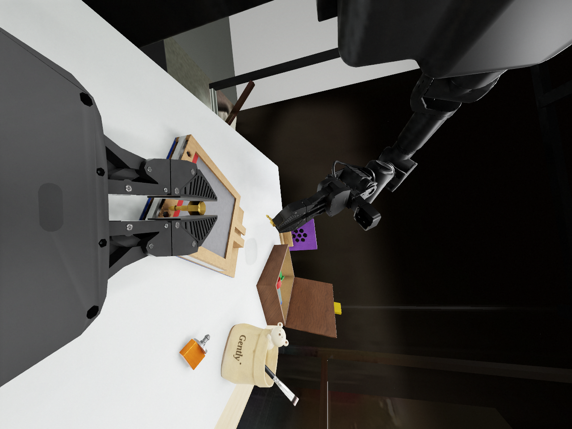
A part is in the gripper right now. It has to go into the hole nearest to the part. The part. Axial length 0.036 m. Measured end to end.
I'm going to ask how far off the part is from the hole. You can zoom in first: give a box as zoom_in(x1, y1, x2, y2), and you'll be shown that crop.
zoom_in(120, 170, 220, 270)
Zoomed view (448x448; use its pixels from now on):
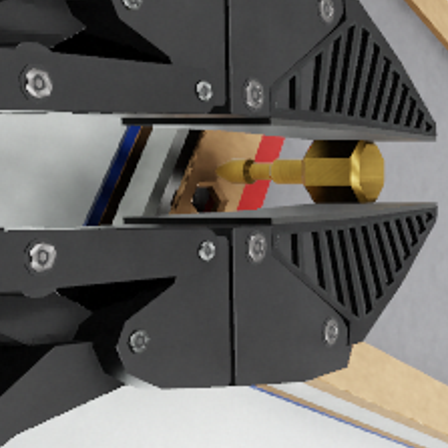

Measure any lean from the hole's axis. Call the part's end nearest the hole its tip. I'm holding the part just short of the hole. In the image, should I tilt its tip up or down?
Down
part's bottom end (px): (218, 171)
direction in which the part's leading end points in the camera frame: [-1.00, 0.00, 0.03]
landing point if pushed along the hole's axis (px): (214, 171)
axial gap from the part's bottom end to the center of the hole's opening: 1.1 mm
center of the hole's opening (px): (210, 200)
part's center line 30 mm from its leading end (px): (344, 171)
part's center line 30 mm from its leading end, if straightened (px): (329, 157)
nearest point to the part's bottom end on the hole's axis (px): (213, 200)

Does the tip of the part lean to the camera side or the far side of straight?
It leans to the camera side, by 10°.

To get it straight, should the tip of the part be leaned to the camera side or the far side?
Lean it 10° to the far side.

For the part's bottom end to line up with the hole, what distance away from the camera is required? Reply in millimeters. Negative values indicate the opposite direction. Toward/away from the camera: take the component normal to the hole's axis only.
-2.7

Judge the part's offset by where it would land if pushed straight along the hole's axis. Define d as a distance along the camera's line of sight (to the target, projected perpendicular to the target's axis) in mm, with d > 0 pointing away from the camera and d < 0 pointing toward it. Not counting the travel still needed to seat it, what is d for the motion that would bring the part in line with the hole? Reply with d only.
-2.7
